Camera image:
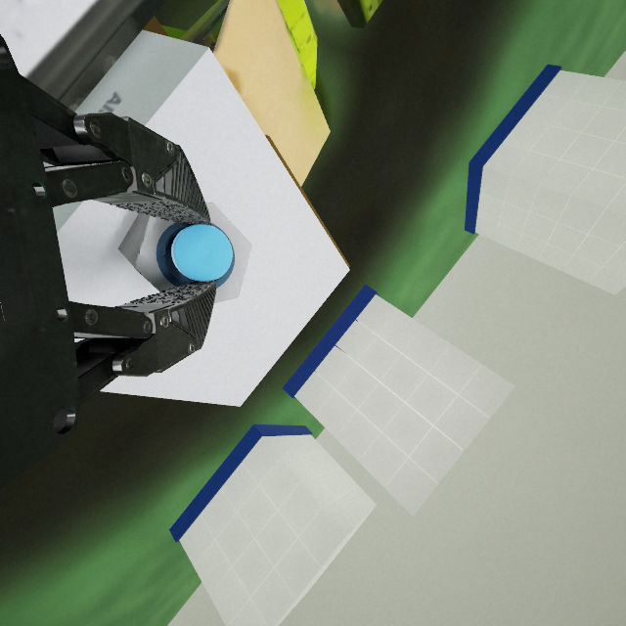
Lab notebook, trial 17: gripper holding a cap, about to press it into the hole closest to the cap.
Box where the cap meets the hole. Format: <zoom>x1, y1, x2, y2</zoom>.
<zoom>130, 190, 260, 320</zoom>
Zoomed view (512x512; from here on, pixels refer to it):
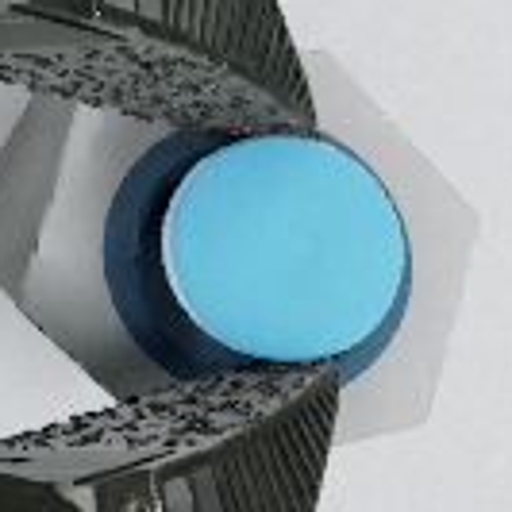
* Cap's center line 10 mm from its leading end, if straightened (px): [283, 239]
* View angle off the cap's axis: 6 degrees

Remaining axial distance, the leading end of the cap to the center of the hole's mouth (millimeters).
Hard to tell from nearly end-on: about 1 to 24 mm. A look from the side would settle it.
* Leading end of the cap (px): [279, 250]
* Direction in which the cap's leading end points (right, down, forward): [-0.42, -0.16, 0.90]
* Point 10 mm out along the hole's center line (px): [266, 249]
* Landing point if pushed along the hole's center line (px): [276, 261]
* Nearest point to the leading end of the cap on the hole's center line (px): [266, 249]

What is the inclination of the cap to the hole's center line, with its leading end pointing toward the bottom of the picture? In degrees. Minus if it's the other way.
-9

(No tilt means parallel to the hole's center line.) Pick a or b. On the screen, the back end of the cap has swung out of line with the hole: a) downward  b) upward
a
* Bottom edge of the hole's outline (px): [264, 379]

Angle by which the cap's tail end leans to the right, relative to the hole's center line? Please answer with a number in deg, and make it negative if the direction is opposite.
3
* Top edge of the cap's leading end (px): [281, 140]
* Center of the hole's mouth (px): [264, 260]
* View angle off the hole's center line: 10 degrees
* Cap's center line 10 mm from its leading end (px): [286, 250]

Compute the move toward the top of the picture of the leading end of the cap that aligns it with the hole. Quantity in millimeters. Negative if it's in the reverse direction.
0.1
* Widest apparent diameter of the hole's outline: 257 px
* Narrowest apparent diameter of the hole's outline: 234 px
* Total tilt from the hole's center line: 9 degrees
